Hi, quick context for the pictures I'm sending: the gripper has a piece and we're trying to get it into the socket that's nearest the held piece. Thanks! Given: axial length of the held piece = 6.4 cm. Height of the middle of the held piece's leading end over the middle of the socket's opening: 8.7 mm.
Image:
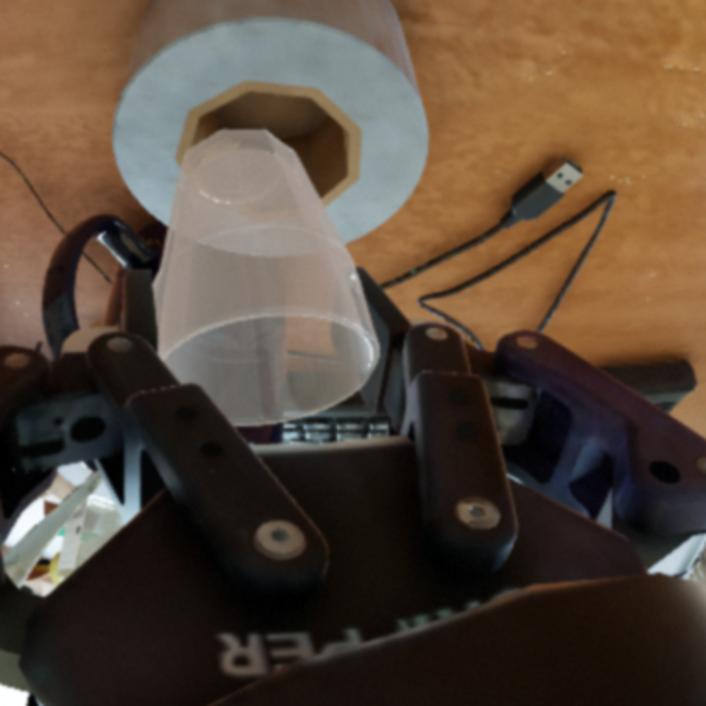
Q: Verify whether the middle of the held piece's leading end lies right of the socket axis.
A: no

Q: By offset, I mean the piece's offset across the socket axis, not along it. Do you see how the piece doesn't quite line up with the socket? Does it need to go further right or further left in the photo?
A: It needs to go further right.

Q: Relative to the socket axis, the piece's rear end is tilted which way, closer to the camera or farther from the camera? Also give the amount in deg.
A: 0 degrees

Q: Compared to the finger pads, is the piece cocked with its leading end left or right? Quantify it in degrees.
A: right, 1 degree

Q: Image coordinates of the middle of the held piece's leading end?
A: (237, 172)

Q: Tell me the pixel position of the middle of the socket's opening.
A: (269, 156)

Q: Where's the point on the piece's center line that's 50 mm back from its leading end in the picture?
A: (259, 324)

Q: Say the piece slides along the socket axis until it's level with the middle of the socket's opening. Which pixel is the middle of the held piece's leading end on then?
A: (239, 151)

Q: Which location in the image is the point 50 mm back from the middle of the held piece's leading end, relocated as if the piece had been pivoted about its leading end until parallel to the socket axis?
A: (224, 325)
